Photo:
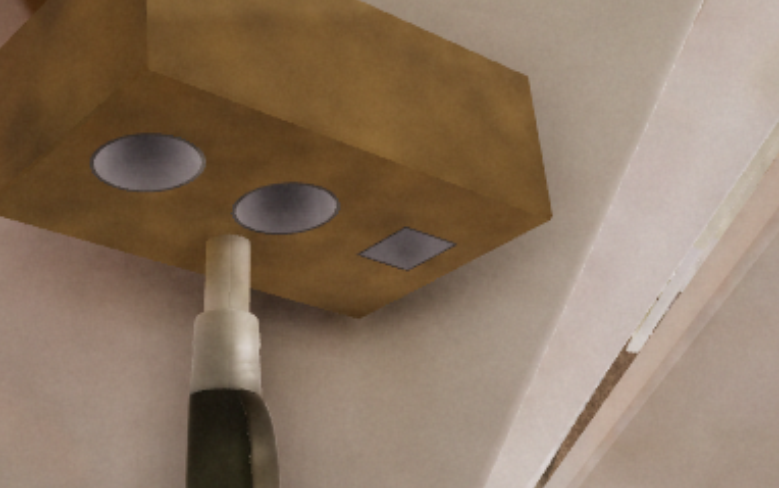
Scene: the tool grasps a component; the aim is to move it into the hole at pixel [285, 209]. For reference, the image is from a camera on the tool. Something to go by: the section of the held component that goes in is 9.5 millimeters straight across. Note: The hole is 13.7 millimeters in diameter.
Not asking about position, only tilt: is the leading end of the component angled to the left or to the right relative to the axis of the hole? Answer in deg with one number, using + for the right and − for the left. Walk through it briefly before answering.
Leading end at (228, 241)
20 mm back along its center line: (227, 381)
If it were straight, that would be at (235, 376)
The difference has a component of 9.2 px to the left
At about 7.53 px/mm, that's 9.2 / 7.53 = 1.2 mm
Its tail end leans asin(1.2 / 20) = 3° that way, so its leading end points to the right
Answer: 3
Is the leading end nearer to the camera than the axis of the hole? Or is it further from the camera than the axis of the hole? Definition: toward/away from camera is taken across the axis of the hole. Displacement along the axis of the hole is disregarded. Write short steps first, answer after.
Leading end at (228, 241), hole at (285, 209)
Gap along the axis ≈ 2.3 mm
Pushed straight in, it lands at (227, 226)
Its miss has a component of 13.3 px further from the camera
Scale that way ≈ 3.42 px/mm
Offset = 13.3 / 3.42 = 3.9 mm
Answer: Further
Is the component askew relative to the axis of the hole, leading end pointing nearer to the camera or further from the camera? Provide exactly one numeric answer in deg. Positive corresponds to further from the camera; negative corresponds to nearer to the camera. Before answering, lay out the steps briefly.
If it were straight, the component would be seen about 63° from end-on
It's seen about 69° from end-on
Its tail end leans 69 - 63 = 6° further from the camera, so its leading end points nearer to the camera
Answer: -6
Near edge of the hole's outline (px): (285, 184)
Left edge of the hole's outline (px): (235, 212)
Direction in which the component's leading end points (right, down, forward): [0.02, -0.94, 0.35]
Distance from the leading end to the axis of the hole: 9.0 mm
